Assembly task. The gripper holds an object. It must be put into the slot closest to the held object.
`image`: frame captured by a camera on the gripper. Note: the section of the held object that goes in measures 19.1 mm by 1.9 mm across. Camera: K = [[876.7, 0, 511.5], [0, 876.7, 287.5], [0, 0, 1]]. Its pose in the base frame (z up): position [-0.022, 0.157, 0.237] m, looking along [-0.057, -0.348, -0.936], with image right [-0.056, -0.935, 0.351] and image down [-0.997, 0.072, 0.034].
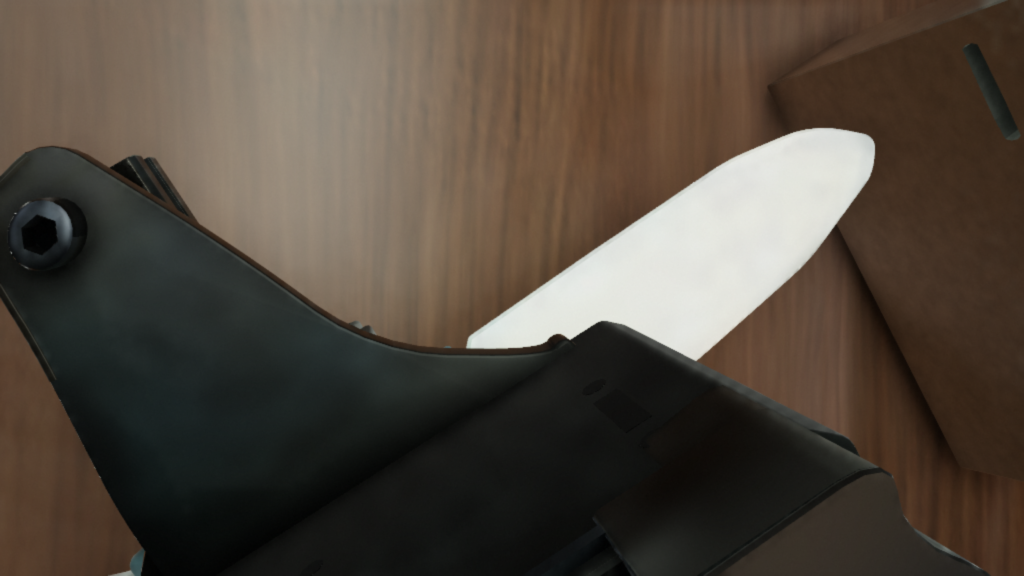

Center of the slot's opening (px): (991, 92)
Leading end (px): (872, 142)
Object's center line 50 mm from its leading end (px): (648, 290)
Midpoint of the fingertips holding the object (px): (352, 451)
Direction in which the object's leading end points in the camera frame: [0.83, -0.53, 0.18]
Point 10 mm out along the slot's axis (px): (957, 116)
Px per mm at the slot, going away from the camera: 4.2
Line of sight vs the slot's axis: 44 degrees
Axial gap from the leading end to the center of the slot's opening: 34.0 mm
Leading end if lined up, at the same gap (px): (872, 178)
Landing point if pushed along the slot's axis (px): (995, 55)
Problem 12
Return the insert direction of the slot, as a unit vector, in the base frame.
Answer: [0.47, -0.88, 0.00]
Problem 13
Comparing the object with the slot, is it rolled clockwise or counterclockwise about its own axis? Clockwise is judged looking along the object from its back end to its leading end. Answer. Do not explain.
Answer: Counterclockwise
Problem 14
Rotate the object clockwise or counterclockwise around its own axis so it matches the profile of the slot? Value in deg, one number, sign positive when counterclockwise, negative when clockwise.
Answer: -3
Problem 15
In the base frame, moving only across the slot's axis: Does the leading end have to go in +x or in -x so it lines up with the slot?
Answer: -x
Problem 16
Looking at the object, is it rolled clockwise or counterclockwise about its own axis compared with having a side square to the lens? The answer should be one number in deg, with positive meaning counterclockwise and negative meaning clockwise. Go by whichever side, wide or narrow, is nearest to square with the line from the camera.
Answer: -13
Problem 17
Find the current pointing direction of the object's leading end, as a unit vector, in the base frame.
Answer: [0.47, -0.88, 0.10]
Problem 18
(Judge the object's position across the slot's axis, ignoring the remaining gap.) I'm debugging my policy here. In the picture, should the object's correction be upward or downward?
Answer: Downward
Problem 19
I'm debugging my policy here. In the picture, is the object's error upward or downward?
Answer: Upward
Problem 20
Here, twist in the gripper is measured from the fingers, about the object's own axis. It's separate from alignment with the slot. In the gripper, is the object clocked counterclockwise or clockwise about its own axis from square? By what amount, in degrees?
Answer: Counterclockwise, 4 degrees
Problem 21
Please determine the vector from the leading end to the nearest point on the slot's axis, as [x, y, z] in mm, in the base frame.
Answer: [-6.3, -3.3, -4.0]
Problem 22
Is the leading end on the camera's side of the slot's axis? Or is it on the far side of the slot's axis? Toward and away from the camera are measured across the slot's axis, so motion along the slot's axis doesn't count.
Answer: Camera's side
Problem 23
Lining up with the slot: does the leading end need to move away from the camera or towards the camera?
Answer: Away
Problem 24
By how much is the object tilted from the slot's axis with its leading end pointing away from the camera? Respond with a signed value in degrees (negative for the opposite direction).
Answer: -6
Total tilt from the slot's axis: 6 degrees
